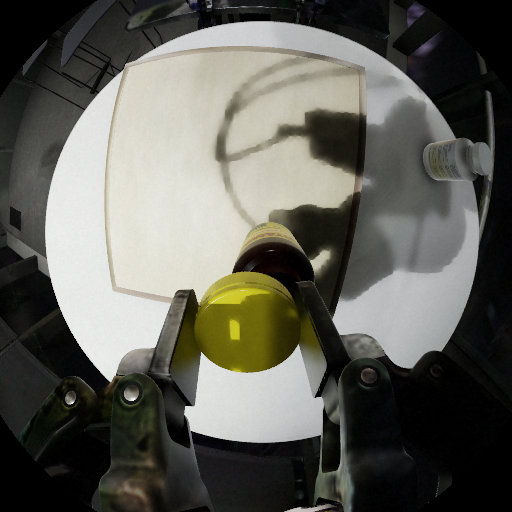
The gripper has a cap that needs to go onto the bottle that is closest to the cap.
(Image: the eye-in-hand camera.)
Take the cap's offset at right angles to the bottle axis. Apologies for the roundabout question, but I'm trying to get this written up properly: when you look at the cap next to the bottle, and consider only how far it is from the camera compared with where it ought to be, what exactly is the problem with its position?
It's too close to the camera
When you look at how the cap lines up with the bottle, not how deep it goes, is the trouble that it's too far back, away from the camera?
No
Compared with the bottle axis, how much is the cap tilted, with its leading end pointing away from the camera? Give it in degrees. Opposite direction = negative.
1.2
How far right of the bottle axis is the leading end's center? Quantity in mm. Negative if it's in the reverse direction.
-12.4
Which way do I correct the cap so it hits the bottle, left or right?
right
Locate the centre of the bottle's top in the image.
(274, 301)
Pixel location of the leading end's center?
(247, 316)
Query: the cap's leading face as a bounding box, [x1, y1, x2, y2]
[199, 271, 295, 351]
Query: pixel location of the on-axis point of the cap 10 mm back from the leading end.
(247, 330)
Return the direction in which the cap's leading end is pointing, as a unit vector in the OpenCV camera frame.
[-0.06, -0.27, 0.96]
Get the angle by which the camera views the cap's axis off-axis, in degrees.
32.6
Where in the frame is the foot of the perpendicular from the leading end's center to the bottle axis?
(276, 323)
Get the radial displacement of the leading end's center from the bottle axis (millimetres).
12.9
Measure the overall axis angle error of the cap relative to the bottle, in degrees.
5.5
